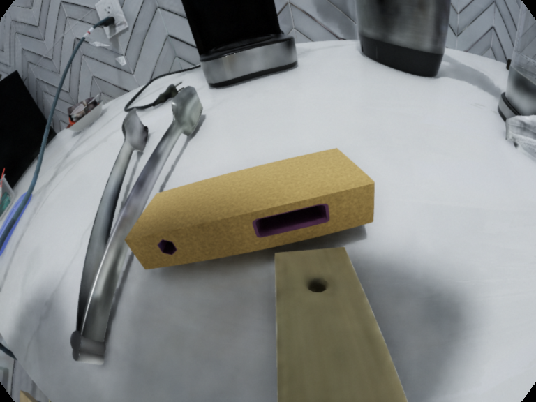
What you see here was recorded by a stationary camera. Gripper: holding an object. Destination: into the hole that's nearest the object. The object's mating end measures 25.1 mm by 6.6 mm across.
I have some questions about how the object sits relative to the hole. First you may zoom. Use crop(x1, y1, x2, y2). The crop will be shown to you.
crop(160, 102, 460, 402)
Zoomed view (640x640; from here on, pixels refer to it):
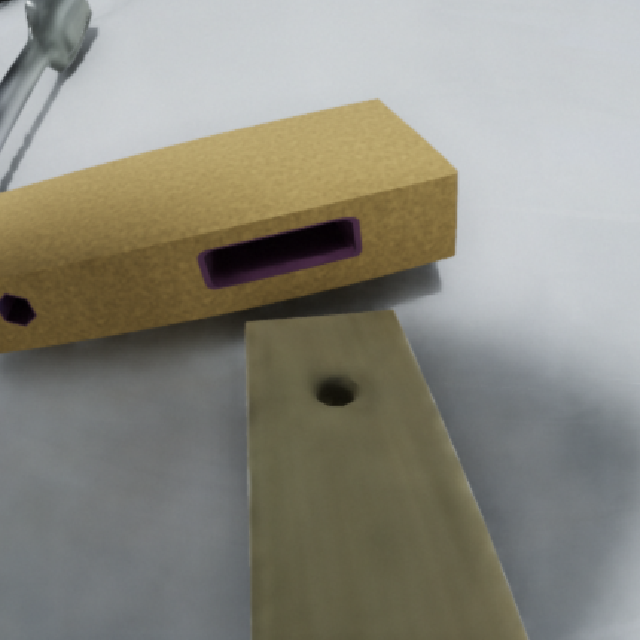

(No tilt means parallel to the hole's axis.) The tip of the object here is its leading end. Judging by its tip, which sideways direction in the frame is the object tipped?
Right

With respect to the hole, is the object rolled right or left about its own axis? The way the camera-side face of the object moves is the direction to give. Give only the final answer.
right

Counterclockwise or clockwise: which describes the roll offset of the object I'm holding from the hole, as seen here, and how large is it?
Clockwise, 9°.

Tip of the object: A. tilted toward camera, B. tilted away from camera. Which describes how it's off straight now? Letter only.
B

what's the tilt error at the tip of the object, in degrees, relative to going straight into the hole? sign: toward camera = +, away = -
-14°

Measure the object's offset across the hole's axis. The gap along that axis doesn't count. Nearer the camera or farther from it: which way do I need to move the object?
Nearer the camera.

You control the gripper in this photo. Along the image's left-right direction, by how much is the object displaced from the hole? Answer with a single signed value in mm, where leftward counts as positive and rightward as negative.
-3.0 mm
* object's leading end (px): (321, 328)
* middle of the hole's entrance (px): (281, 254)
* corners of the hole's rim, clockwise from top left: (201, 252), (352, 217), (356, 255), (213, 288)
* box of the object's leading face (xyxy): [244, 305, 395, 348]
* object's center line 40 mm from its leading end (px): (369, 528)
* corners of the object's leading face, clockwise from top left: (244, 316), (395, 305), (392, 338), (246, 348)
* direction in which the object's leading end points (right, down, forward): [0.04, -0.29, 0.96]
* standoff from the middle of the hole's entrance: 12.5 mm
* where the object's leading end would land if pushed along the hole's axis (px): (307, 282)
